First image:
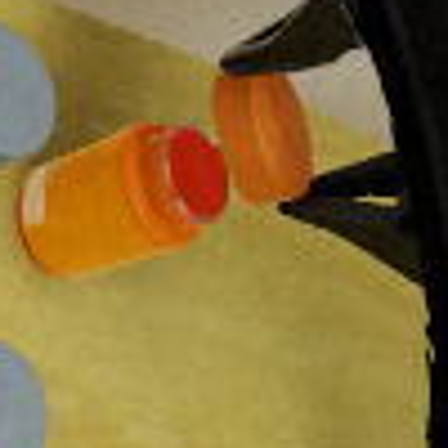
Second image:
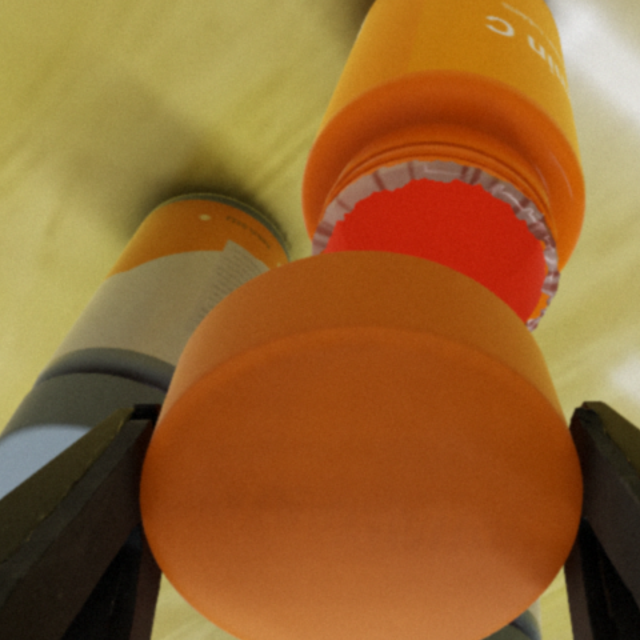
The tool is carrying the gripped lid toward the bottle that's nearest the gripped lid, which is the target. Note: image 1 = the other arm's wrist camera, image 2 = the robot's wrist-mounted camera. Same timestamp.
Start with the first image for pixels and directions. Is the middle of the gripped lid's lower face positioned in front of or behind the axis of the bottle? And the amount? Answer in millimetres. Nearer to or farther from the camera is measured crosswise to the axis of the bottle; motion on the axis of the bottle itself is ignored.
3 mm in front

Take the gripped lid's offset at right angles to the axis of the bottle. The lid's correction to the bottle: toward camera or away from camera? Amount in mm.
Away from camera, 3 mm.

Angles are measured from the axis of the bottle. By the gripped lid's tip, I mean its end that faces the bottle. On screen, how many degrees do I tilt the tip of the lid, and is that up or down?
5.1°, down

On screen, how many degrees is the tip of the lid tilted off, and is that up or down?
5.1°, up

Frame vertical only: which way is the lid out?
Toward the top

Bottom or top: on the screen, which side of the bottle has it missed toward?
top

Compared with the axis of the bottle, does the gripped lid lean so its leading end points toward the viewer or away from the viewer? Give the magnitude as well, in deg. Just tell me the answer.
11.3 degrees toward
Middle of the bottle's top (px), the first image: (198, 172)
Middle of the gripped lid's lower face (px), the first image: (244, 137)
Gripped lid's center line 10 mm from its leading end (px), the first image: (266, 131)
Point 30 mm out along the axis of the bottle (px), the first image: (251, 153)
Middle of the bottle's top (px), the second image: (433, 274)
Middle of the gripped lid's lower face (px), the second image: (362, 421)
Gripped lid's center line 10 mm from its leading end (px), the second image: (362, 472)
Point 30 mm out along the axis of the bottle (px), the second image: (417, 406)
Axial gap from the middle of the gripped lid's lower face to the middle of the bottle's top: 32 mm
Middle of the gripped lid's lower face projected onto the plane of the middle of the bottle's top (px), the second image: (389, 279)
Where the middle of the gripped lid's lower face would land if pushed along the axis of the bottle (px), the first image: (187, 158)

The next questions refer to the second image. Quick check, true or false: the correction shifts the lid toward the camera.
True

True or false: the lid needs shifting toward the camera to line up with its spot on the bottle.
True
